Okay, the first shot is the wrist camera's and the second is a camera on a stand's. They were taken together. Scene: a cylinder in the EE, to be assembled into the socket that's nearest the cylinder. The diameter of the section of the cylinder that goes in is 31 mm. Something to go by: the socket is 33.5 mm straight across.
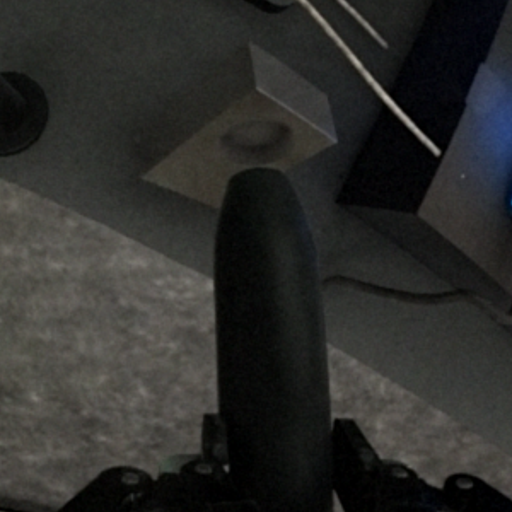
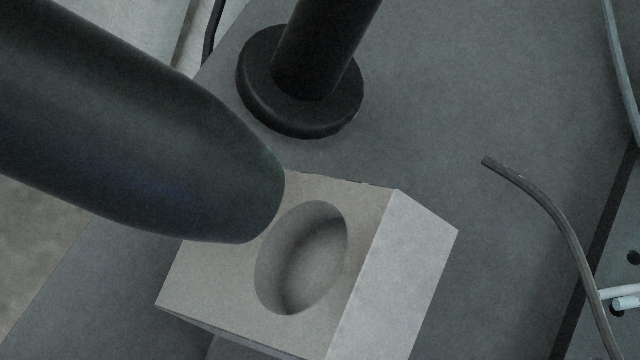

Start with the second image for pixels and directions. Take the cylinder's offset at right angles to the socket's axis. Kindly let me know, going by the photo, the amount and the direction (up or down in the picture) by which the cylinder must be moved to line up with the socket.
Down, 7.0 mm
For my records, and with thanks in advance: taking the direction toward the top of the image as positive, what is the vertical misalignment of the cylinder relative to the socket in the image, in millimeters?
+7.0 mm
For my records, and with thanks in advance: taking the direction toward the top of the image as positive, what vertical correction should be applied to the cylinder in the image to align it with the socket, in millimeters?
-7.0 mm
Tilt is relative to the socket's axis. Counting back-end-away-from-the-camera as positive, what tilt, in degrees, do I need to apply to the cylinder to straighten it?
-2 degrees
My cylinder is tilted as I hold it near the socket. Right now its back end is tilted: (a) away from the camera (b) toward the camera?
a
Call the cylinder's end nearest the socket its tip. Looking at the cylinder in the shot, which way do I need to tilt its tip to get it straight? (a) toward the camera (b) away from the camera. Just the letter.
b
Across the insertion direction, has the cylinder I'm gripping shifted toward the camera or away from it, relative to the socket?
It has shifted toward the camera.
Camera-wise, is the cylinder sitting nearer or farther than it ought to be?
nearer
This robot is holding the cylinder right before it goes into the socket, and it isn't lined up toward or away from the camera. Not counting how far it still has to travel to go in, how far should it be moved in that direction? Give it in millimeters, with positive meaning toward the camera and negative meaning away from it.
-3.0 mm
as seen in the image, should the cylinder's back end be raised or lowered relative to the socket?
it should be raised.
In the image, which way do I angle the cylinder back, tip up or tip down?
Tip down
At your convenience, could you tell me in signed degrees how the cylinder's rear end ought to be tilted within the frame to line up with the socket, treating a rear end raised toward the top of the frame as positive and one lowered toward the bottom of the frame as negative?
+3°
